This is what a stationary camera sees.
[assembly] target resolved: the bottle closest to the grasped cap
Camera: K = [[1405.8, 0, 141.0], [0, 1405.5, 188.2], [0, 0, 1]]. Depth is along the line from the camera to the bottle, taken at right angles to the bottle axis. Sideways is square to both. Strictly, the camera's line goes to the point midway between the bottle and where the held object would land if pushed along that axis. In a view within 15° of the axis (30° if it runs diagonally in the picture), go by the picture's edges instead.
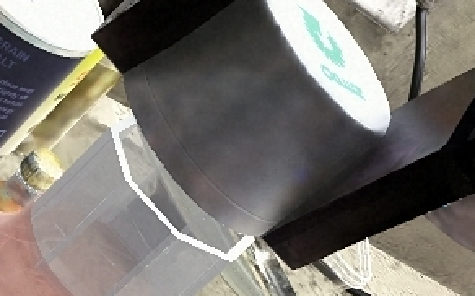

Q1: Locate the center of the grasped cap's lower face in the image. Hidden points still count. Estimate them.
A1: [199, 141]
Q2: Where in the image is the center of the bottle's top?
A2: [184, 184]
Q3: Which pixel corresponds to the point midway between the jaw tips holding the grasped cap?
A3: [219, 121]
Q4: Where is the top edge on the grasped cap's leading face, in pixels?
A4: [130, 50]
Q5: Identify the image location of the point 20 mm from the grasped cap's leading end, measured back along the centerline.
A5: [308, 60]
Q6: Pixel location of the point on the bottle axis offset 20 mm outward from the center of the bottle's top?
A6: [280, 94]
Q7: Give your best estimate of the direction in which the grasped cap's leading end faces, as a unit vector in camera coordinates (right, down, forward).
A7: [-0.73, 0.54, 0.42]
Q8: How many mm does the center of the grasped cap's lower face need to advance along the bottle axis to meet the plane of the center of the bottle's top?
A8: 5 mm
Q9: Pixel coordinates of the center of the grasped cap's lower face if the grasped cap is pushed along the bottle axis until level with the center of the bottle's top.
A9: [178, 161]
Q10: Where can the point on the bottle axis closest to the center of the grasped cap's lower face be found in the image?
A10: [206, 164]
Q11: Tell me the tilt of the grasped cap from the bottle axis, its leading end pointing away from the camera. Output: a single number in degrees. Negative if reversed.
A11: -1.8
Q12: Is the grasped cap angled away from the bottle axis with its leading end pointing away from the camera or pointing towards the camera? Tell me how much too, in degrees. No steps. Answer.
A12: towards, 1.8°
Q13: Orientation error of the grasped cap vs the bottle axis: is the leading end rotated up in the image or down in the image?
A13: up
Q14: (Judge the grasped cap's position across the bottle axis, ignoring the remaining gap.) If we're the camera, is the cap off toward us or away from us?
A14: away from us
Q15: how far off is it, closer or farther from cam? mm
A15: farther, 4 mm
